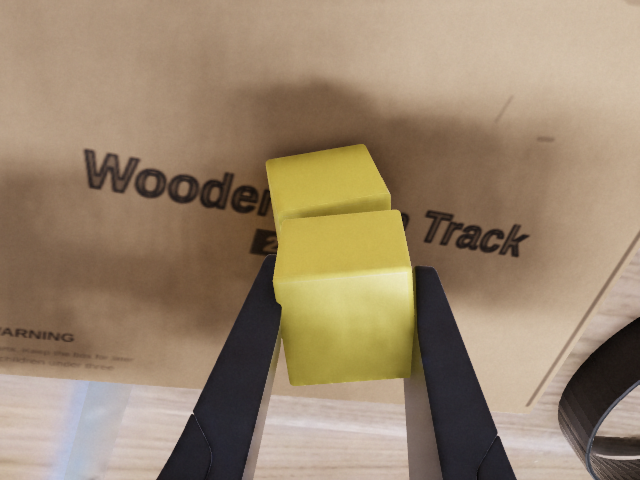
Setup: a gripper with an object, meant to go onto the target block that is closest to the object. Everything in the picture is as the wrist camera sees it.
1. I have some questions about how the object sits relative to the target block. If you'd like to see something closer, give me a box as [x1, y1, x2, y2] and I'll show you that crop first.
[190, 160, 450, 420]
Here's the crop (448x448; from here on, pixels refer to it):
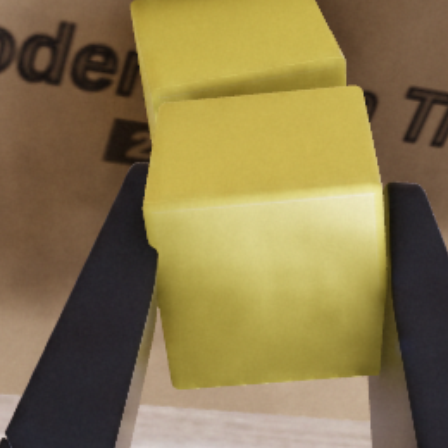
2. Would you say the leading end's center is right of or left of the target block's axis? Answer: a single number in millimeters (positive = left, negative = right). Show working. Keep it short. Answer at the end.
Leading end at [268, 180], target block at [257, 155]
Gap along the axis ≈ 6.3 mm
Pushed straight on, it lands at [258, 152]
Its miss has a component of 1.9 px right
Scale that way ≈ 7.53 px/mm
Offset = 1.9 / 7.53 = 0.3 mm
Answer: -0.3
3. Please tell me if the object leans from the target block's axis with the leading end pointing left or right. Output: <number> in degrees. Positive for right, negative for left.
9
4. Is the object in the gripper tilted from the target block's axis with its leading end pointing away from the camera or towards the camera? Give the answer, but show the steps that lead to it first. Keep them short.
Leading end at [268, 180]
20 mm back along its center line: [271, 267]
If it were straight, that would be at [305, 284]
The difference has a component of 23.5 px towards the camera
At about 6.37 px/mm, that's 23.5 / 6.37 = 3.7 mm
Its tail end leans asin(3.7 / 20) = 11° that way, so its leading end points away from the camera
Answer: away
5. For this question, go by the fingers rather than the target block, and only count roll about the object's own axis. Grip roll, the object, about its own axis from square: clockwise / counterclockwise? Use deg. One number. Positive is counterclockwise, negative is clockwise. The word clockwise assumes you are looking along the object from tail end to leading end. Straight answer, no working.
11
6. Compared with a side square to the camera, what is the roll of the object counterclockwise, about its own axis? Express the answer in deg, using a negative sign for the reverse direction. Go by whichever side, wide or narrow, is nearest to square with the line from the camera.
4
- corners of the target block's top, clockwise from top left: [150, 92], [348, 57], [353, 211], [173, 245]
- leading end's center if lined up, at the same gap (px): [267, 183]
